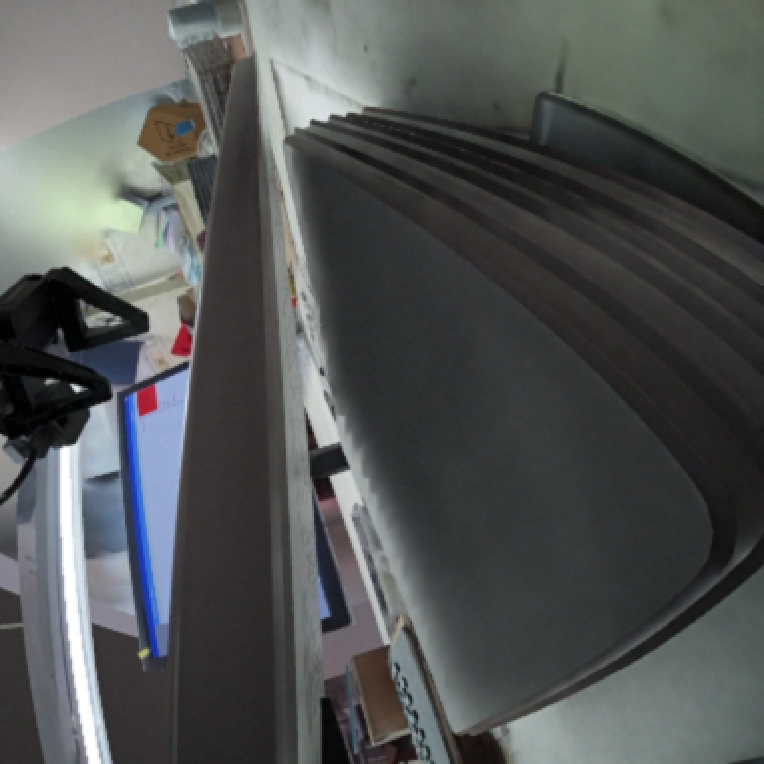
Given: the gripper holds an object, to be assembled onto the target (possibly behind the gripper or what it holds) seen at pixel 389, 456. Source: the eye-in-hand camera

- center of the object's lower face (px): [307, 460]
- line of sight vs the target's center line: 78°
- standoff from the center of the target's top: 32.8 mm
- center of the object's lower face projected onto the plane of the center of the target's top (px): [396, 431]

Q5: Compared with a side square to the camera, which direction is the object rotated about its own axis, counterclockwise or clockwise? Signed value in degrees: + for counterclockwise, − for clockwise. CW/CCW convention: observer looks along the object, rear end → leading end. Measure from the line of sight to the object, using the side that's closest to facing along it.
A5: 28

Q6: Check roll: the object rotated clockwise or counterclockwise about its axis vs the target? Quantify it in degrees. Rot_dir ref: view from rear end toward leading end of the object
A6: 12° clockwise

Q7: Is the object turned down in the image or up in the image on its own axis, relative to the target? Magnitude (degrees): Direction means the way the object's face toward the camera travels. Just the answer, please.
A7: 12° down

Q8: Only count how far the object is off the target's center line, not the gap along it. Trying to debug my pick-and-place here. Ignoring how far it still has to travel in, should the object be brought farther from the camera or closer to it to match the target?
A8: Farther

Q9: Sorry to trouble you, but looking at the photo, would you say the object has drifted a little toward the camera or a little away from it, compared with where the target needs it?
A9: toward

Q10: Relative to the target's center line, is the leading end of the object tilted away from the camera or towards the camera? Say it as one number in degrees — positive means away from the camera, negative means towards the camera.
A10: -2

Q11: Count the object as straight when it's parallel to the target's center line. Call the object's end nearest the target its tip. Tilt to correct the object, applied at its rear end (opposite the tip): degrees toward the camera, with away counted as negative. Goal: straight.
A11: 2°
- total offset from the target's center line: 23.5 mm
